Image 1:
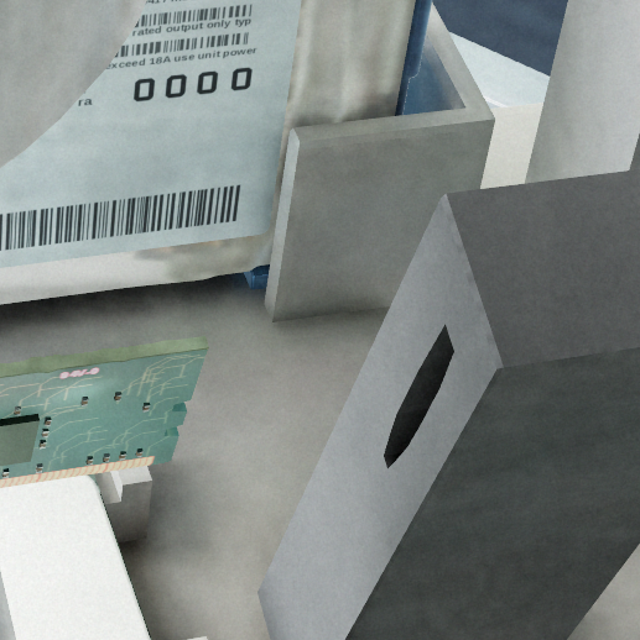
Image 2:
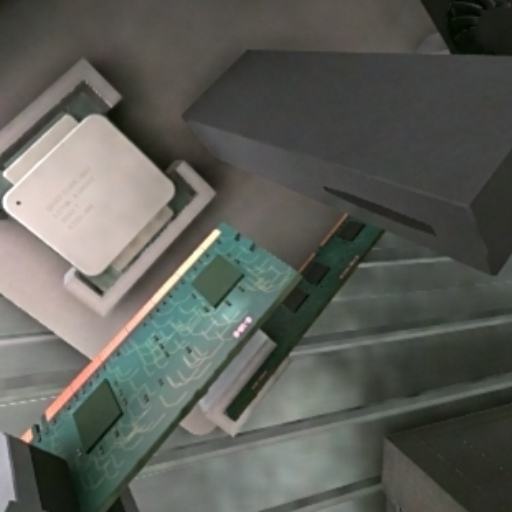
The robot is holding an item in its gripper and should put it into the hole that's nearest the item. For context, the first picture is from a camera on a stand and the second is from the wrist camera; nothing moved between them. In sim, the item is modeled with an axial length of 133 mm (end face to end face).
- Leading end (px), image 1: (187, 402)
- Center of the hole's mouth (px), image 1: (416, 403)
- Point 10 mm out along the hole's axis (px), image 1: (337, 415)
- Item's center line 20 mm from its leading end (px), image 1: (25, 425)
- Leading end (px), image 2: (257, 245)
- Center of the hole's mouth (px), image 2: (372, 207)
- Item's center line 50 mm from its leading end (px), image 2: (94, 430)
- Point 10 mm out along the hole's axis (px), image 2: (346, 239)
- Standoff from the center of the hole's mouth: 24.2 mm
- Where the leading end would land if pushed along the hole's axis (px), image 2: (323, 169)
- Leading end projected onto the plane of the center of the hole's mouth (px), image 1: (374, 374)
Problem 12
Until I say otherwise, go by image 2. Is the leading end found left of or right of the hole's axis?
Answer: Left
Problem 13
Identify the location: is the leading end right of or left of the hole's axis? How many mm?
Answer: Left, 14.3 mm
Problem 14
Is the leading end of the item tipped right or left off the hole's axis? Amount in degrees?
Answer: Right, 1 degree
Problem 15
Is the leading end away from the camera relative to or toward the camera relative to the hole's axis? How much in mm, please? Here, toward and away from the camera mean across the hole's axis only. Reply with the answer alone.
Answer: Away, 0.5 mm
